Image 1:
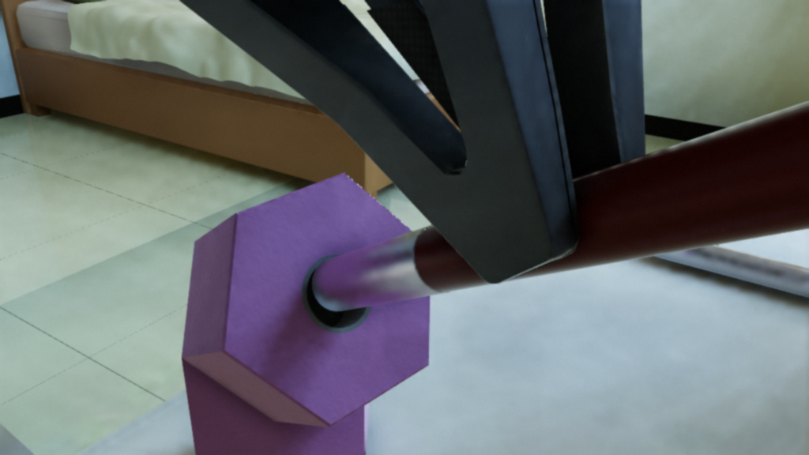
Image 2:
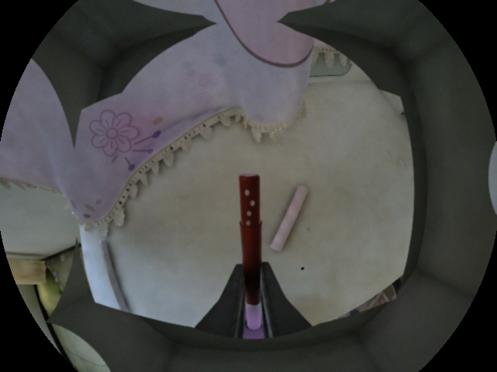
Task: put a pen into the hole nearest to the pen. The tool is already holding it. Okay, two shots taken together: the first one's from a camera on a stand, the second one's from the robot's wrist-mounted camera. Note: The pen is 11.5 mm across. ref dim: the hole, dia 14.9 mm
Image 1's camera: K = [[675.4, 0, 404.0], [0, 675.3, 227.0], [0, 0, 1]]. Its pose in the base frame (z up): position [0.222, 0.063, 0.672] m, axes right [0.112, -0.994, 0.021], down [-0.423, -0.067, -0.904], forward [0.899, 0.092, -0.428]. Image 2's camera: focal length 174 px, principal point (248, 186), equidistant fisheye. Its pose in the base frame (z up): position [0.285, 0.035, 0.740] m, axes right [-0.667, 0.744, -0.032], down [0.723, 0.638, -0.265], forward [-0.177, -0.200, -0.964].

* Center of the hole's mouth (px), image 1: (338, 293)
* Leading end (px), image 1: (335, 284)
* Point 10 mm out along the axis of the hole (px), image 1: (359, 287)
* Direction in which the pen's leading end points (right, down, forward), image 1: [-0.52, 0.18, 0.84]
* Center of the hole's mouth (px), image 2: (253, 322)
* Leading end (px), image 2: (254, 324)
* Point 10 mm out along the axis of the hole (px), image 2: (253, 317)
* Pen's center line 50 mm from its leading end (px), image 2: (253, 291)
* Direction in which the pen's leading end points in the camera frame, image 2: [0.03, 0.96, 0.29]
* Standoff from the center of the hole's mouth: 0 mm
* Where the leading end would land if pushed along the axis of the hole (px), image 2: (254, 324)
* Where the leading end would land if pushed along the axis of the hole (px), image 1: (334, 285)
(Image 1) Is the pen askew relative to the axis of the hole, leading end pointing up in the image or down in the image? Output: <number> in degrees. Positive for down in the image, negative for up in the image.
-1
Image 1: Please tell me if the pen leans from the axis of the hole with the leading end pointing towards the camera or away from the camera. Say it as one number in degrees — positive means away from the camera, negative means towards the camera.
0
